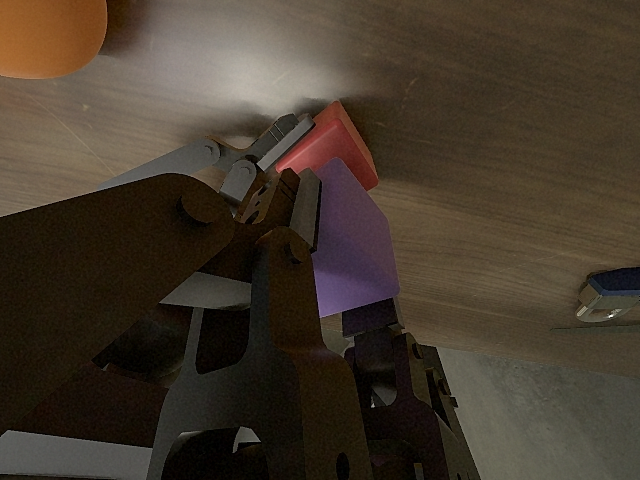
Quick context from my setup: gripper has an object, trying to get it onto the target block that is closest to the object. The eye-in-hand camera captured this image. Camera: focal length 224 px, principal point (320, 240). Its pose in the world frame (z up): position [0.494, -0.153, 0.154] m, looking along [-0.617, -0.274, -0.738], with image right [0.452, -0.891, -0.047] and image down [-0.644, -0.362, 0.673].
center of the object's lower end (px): (328, 211)
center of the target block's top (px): (328, 177)
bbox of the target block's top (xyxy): [274, 118, 380, 219]
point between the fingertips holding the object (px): (332, 235)
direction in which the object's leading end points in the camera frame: [0.09, -0.71, 0.69]
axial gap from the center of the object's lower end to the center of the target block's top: 22.3 mm
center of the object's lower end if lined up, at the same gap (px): (327, 200)
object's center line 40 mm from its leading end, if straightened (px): (326, 278)
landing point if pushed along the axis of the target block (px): (329, 188)

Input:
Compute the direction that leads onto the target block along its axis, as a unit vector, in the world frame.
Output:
[0.00, 0.00, -1.00]

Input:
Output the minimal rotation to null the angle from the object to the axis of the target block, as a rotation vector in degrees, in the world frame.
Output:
[1, 4, 0]

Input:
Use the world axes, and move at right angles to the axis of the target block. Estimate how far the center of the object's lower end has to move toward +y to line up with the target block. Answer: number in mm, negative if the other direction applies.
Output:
+3.8

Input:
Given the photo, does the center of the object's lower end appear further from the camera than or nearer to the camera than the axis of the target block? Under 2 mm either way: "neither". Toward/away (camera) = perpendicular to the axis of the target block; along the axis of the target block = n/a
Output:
further

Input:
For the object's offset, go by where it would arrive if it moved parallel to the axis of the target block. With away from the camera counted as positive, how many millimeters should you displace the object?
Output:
-6.4 mm

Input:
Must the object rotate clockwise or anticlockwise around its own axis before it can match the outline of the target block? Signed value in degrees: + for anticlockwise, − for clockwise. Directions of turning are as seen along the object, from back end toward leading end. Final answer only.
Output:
-2

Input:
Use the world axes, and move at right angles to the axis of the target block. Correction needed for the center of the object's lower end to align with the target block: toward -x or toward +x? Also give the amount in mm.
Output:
+x, 5.2 mm

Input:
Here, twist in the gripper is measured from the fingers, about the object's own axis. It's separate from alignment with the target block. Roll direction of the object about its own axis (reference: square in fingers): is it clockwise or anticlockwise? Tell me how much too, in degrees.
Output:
anticlockwise, 1 degree

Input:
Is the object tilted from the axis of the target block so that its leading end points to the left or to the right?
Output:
right

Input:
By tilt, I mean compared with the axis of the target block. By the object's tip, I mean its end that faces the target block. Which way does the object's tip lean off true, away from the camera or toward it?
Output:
Toward

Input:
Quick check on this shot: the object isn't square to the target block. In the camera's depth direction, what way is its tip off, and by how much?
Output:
Toward the camera, 4°
